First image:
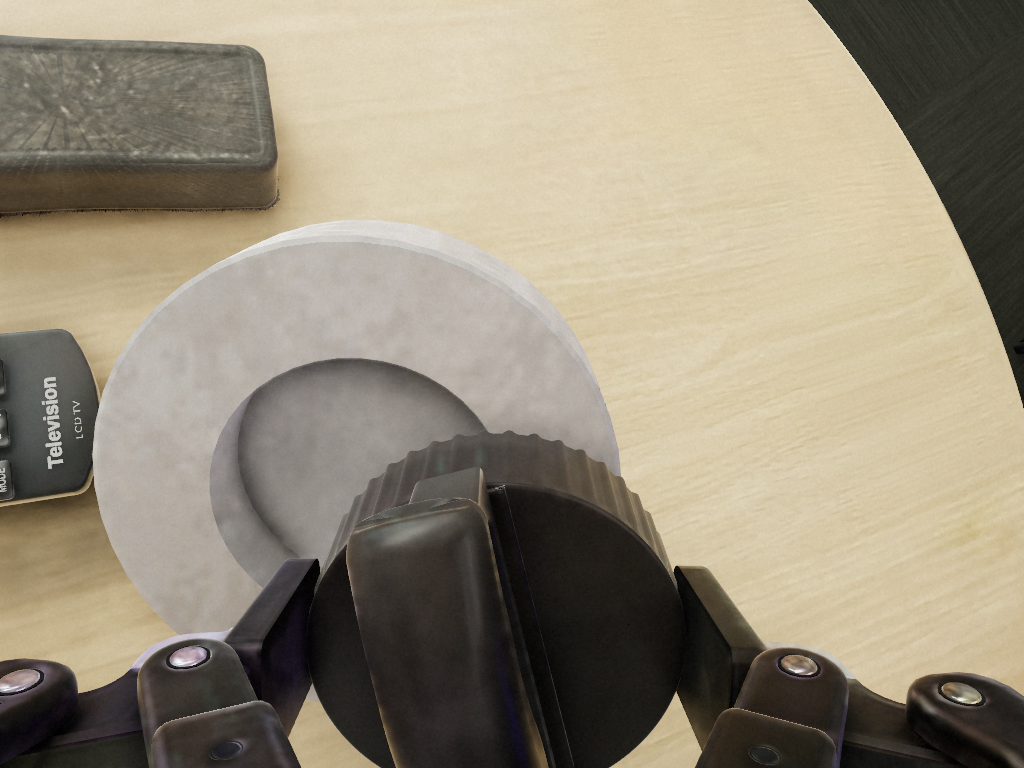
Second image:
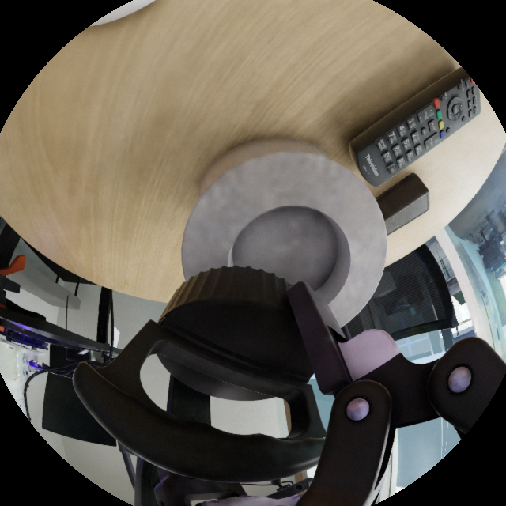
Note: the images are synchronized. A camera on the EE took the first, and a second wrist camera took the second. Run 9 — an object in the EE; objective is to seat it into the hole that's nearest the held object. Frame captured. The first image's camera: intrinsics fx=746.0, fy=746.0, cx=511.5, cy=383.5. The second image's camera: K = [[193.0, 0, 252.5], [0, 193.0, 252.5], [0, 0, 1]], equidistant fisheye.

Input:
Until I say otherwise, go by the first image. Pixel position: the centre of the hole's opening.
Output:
(359, 500)
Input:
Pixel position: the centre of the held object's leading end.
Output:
(497, 585)
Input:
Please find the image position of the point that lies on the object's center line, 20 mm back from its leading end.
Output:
(497, 651)
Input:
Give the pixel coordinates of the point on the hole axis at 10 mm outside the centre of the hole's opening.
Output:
(351, 521)
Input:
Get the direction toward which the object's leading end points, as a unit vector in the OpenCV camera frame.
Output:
[-0.02, -0.33, 0.94]
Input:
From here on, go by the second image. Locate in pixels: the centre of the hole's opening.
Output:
(291, 270)
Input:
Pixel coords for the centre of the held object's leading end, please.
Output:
(239, 330)
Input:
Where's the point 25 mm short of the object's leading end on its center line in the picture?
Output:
(234, 374)
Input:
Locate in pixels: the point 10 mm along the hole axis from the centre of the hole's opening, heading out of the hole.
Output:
(295, 279)
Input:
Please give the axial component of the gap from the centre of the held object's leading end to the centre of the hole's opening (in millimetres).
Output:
26.5
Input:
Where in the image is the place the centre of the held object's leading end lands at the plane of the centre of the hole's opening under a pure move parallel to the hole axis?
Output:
(243, 298)
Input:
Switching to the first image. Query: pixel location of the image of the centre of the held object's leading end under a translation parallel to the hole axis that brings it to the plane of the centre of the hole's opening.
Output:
(498, 519)
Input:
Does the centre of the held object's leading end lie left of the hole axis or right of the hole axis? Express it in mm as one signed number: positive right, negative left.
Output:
32.8
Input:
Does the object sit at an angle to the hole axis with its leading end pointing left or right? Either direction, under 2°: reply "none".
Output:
none
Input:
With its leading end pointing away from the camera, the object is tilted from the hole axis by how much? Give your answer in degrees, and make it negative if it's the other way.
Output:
0
